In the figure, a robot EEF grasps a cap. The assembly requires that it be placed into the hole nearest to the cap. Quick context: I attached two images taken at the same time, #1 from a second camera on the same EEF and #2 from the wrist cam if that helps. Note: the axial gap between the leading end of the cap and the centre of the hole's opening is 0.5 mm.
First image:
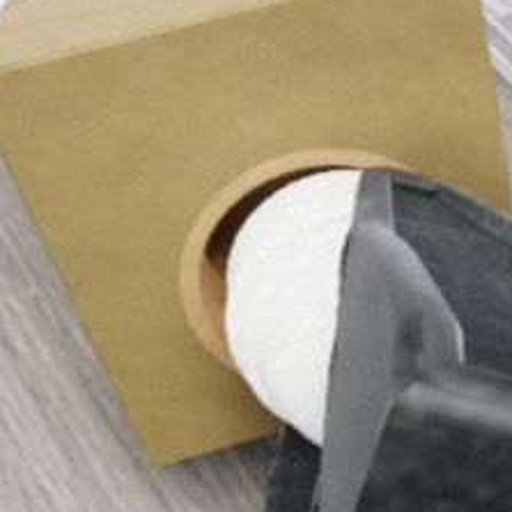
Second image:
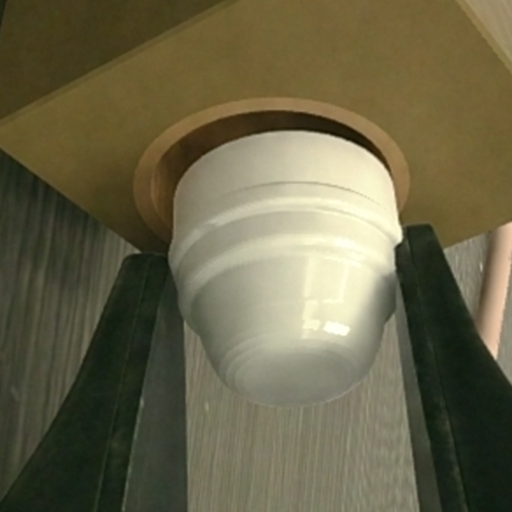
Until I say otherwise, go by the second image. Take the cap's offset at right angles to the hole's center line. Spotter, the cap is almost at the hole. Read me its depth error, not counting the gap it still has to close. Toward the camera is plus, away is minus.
-1.9 mm

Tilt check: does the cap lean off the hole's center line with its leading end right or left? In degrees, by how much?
1° left

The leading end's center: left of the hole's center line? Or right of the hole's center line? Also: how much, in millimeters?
1.8 mm right
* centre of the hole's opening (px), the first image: (326, 278)
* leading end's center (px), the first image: (342, 272)
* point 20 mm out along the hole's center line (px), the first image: (344, 359)
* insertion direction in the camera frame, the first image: [-0.20, -0.50, 0.84]
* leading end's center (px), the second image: (284, 201)
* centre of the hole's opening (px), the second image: (272, 191)
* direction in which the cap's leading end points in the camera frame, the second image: [-0.06, -0.73, 0.69]
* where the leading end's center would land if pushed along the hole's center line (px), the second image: (284, 198)
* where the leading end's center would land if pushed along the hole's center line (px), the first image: (342, 270)
